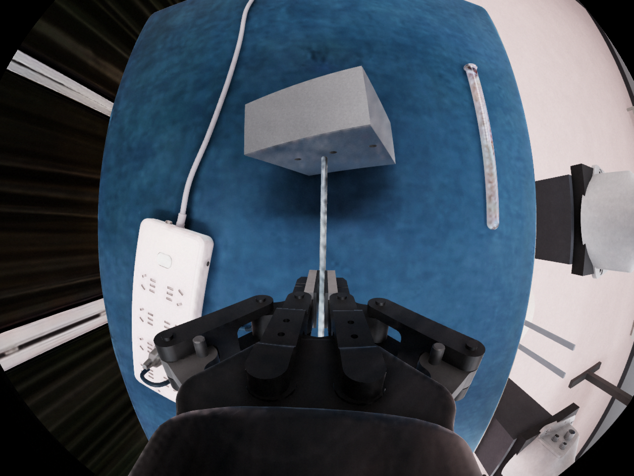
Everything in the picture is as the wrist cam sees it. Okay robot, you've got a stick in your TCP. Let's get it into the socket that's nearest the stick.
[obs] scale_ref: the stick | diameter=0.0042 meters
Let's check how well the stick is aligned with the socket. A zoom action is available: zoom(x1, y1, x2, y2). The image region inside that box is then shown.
zoom(260, 120, 360, 220)
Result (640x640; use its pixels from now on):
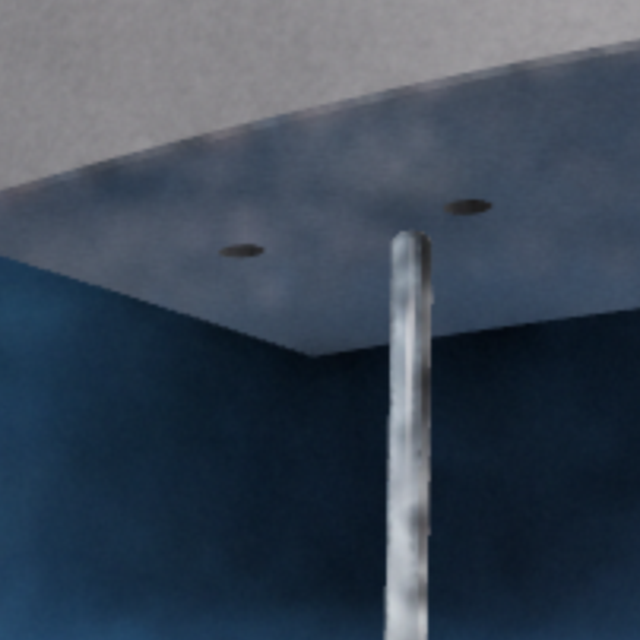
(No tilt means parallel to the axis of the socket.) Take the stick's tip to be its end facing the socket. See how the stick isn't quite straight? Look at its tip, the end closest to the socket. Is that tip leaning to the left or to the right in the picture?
Right
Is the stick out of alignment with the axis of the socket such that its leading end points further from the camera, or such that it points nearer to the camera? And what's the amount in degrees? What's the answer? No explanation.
3.6 deg further
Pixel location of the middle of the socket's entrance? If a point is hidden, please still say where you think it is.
(467, 207)
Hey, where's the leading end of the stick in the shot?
(412, 234)
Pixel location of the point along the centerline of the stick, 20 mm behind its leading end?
(409, 412)
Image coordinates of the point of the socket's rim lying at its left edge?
(442, 208)
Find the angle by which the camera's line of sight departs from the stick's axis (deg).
70.1
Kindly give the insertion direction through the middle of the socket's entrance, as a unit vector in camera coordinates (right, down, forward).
[-0.06, -1.00, -0.04]
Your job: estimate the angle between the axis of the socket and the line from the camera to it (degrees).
72.7
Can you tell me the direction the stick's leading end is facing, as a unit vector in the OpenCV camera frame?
[0.02, -1.00, 0.01]
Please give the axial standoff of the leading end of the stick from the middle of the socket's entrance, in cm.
0.38
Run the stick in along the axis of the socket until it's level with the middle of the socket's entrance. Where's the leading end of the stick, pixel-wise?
(410, 201)
